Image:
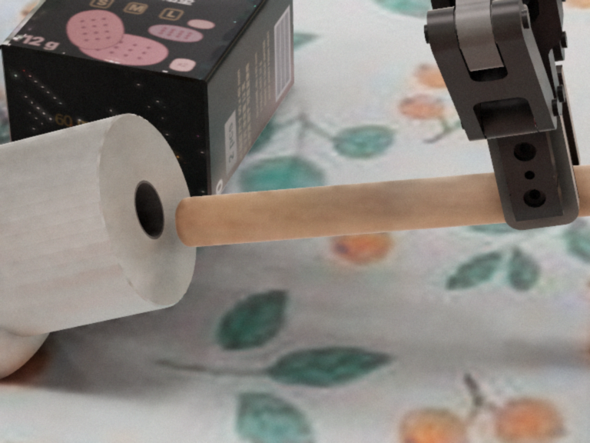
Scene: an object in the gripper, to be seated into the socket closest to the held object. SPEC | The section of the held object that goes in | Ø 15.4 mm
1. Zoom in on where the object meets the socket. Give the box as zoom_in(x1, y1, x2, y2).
zoom_in(50, 110, 330, 390)
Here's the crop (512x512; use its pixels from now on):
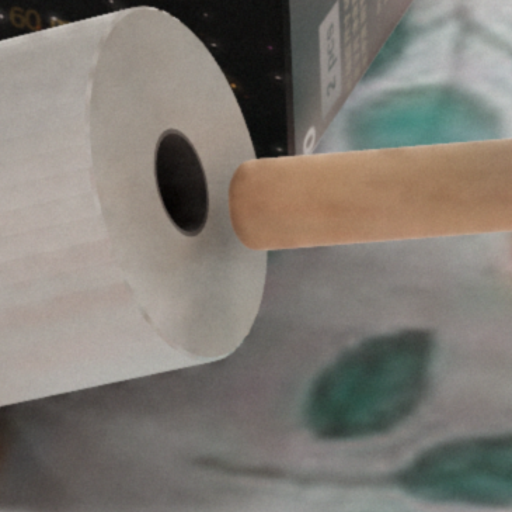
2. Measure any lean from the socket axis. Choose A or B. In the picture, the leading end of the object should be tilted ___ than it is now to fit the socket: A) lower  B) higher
A
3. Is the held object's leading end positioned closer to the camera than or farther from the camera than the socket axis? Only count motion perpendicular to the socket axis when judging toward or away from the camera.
Farther
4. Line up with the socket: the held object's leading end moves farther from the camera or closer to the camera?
Closer
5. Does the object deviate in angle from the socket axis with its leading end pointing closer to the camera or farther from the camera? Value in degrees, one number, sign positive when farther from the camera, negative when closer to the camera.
-12
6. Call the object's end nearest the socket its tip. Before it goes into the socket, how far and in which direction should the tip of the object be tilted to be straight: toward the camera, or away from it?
12° away from the camera
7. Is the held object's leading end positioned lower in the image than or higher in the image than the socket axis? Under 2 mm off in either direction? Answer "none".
Lower
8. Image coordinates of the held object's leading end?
[230, 207]
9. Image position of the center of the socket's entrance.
[181, 182]
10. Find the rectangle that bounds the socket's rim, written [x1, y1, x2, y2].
[156, 133, 206, 231]
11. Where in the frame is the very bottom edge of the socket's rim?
[192, 231]
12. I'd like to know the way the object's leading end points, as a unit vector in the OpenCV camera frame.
[-0.98, 0.08, 0.19]
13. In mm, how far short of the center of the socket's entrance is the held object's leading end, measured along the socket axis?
3.4 mm
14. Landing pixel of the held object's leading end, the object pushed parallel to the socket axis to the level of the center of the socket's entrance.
[212, 211]
